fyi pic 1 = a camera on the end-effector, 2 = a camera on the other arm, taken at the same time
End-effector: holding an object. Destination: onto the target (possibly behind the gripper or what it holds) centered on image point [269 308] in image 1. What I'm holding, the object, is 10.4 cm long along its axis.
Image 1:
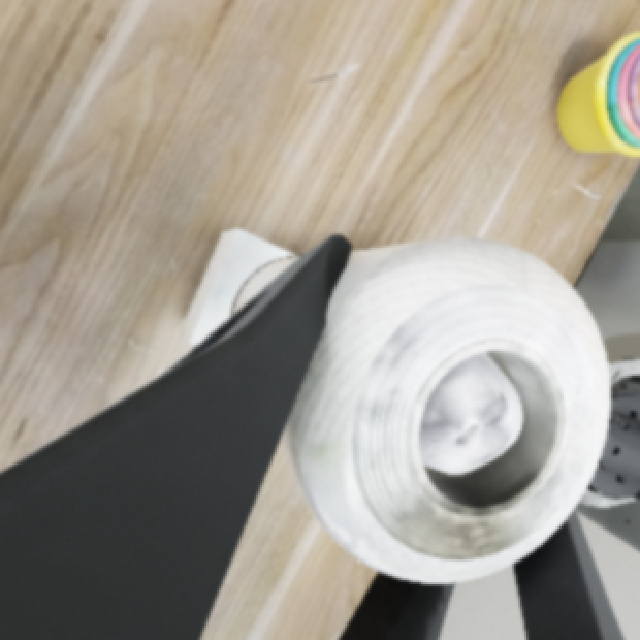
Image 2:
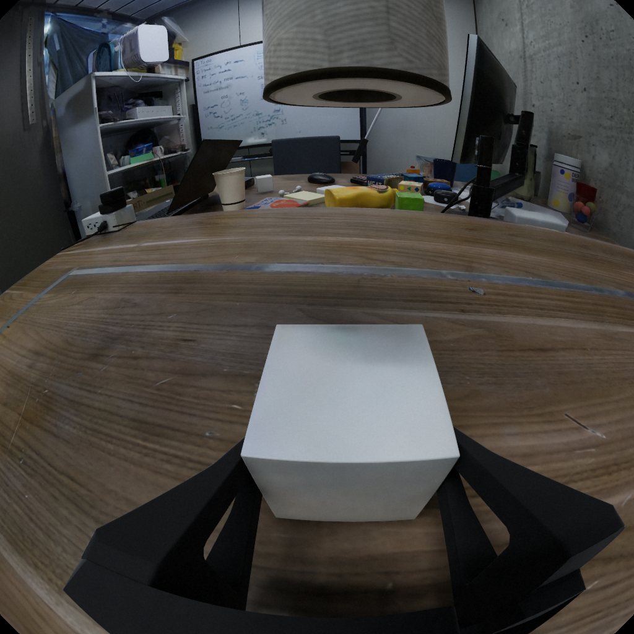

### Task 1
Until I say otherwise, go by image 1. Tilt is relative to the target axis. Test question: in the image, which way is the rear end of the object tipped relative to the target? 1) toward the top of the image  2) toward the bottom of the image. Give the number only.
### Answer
1
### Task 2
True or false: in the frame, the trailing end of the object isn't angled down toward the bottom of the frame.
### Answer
True
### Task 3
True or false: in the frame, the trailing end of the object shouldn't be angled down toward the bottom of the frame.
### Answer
False
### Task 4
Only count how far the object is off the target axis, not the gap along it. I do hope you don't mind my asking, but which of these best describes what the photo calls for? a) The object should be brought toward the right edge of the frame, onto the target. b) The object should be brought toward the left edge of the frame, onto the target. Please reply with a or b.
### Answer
a
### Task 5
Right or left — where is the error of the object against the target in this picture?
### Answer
Left
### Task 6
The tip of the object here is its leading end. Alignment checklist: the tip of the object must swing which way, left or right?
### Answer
left
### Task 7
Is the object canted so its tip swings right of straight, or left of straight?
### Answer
Right
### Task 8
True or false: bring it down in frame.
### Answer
True
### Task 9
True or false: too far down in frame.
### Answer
False
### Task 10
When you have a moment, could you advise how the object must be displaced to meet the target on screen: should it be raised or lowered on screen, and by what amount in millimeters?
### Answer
Lowered, 6.4 mm
